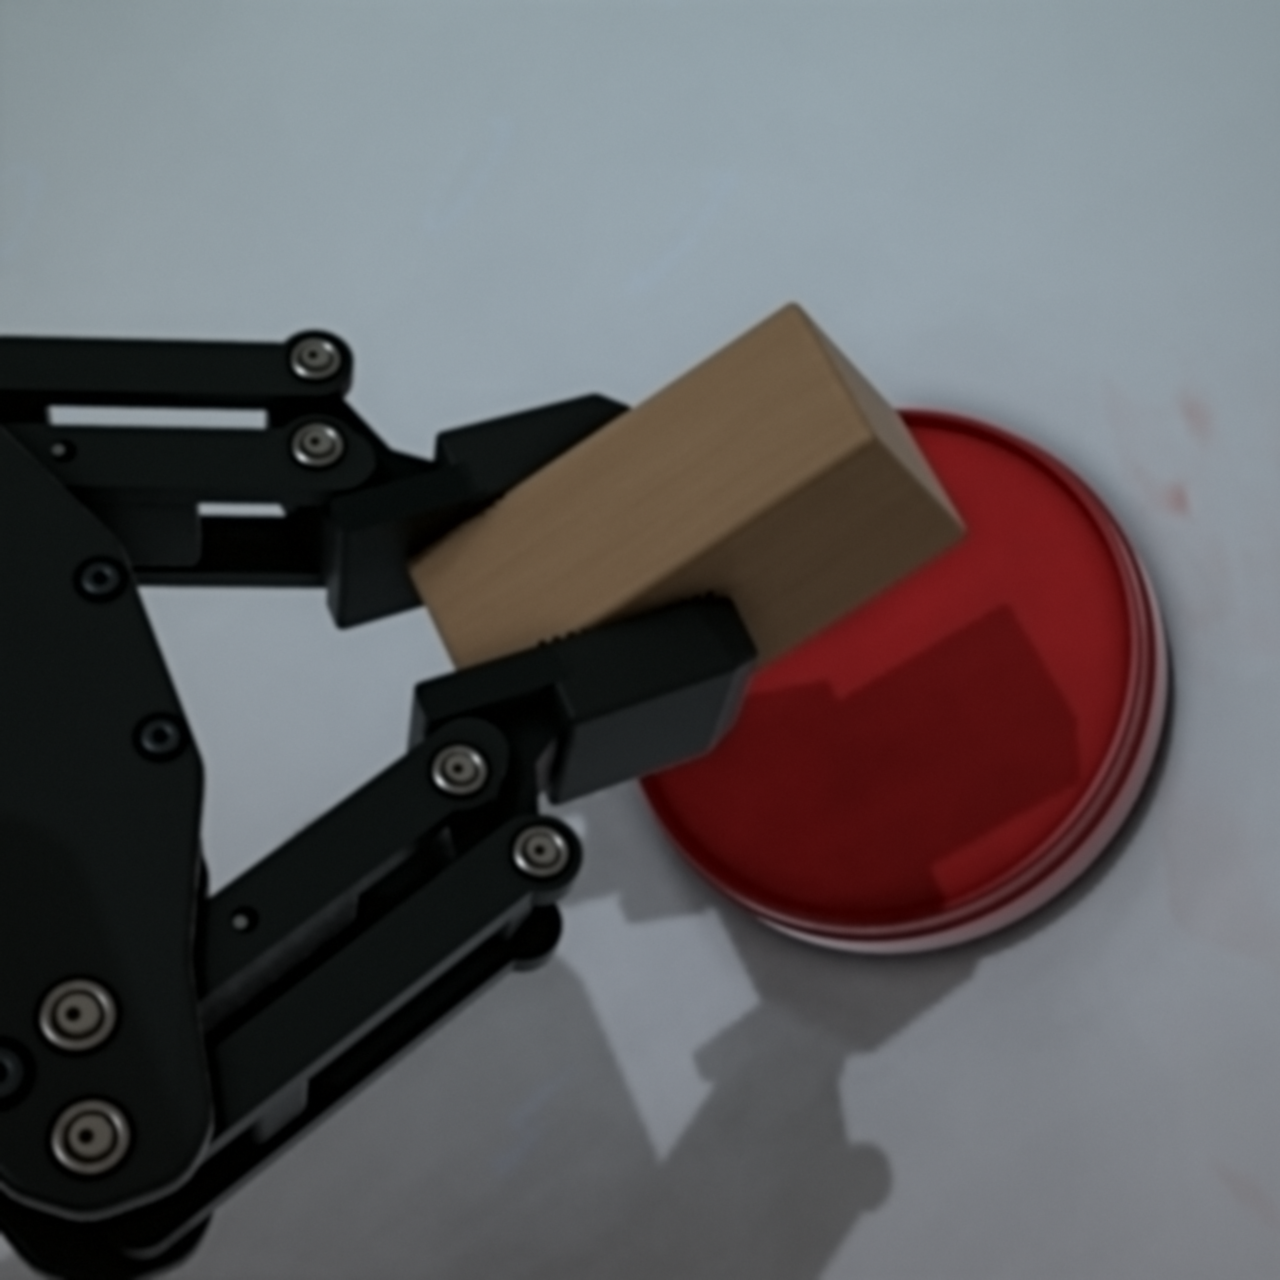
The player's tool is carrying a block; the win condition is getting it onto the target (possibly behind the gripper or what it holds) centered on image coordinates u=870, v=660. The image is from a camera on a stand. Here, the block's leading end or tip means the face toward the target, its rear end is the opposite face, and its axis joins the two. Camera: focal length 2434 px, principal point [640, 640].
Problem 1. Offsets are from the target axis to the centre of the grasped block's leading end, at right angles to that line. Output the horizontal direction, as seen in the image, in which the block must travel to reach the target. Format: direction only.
right
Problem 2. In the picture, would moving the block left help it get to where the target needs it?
No
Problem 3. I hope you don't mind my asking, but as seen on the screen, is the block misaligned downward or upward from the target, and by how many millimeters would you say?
Downward, 4.1 mm
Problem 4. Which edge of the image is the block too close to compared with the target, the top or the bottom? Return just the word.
bottom
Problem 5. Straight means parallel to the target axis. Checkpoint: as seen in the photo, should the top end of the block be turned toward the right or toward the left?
right
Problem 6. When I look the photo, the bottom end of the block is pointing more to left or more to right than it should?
right
